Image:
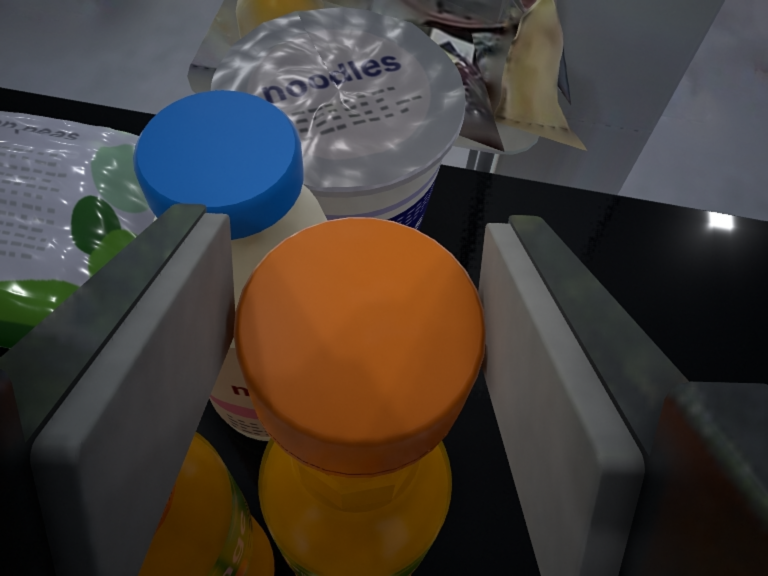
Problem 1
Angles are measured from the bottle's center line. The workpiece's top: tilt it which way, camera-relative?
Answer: Away from the camera.
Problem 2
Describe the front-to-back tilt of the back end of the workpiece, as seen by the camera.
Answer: Leaning toward the camera
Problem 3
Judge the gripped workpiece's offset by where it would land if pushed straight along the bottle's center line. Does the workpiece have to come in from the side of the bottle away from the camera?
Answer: No
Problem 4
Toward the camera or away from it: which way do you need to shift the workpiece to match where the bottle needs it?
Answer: Away
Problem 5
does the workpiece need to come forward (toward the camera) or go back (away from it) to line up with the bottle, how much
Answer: back, 3.2 mm
